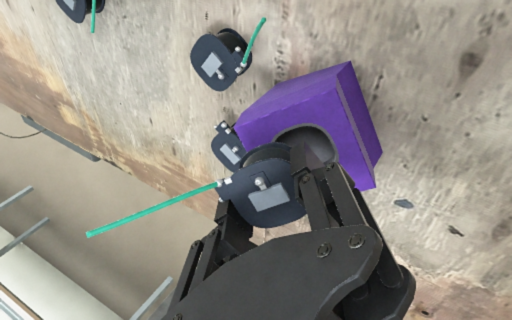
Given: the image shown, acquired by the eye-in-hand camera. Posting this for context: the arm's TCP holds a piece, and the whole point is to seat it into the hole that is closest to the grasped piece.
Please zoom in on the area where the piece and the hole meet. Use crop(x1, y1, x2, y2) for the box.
crop(190, 60, 400, 270)
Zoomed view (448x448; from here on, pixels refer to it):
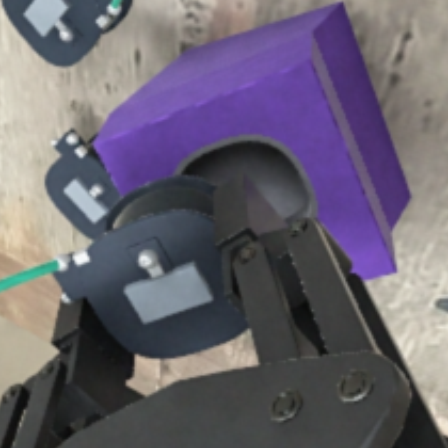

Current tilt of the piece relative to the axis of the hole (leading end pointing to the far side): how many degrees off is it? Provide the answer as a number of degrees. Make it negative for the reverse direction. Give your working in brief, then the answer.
If it were straight, the piece would be seen about 33° from end-on
It's seen about 32° from end-on
Its back end leans 33 - 32 = 1° to the near side, so its leading end points to the far side
Answer: 1

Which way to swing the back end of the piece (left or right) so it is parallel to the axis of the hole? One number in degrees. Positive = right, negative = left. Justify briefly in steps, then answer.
Leading end at [176, 237]
50 mm back along its center line: [155, 382]
If it were straight, that would be at [133, 383]
The difference has a component of 21.0 px right
At about 5.59 px/mm, that's 21.0 / 5.59 = 3.8 mm
Its back end leans asin(3.8 / 50) = 4° that way, so its leading end points left
Answer: -4

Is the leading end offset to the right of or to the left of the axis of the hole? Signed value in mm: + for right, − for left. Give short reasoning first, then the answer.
Leading end at [176, 237], hole at [243, 201]
Gap along the axis ≈ 22.1 mm
Pushed straight in, it lands at [190, 192]
Its miss has a component of 53.6 px left
Scale that way ≈ 3.92 px/mm
Offset = 53.6 / 3.92 = 13.7 mm
Answer: -13.7

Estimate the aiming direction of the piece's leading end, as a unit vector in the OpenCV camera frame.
[0.12, -0.49, 0.86]

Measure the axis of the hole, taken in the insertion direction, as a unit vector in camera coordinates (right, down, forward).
[0.19, -0.50, 0.84]

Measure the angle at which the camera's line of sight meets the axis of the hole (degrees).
30
